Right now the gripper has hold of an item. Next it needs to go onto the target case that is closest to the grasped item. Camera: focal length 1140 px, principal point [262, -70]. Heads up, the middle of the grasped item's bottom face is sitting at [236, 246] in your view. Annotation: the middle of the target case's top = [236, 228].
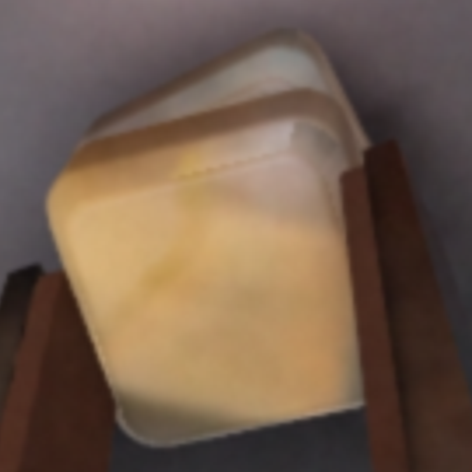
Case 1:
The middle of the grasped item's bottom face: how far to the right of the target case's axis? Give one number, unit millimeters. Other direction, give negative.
0.5
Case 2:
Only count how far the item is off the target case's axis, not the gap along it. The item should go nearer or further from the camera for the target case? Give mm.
Nearer, 1.7 mm.
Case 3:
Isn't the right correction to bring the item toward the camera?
Yes
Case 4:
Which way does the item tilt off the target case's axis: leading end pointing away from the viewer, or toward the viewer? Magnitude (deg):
toward, 2°
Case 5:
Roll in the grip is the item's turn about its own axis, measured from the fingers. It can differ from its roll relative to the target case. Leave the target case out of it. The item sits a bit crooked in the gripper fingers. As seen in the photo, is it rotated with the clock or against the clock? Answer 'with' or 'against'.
with
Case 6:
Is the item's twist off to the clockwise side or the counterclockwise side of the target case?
clockwise
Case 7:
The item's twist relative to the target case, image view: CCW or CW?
CW
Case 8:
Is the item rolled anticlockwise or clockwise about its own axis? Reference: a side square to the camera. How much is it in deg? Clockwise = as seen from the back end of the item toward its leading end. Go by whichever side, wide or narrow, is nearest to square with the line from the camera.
anticlockwise, 31°
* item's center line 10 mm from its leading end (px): [225, 287]
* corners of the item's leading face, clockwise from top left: [57, 147], [335, 74], [416, 345], [144, 406]
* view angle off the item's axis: 26°
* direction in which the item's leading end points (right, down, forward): [0.10, -0.16, 0.98]
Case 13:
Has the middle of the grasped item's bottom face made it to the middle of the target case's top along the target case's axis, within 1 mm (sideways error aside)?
yes
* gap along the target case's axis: 0.9 mm
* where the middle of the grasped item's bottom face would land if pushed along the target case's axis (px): [237, 243]
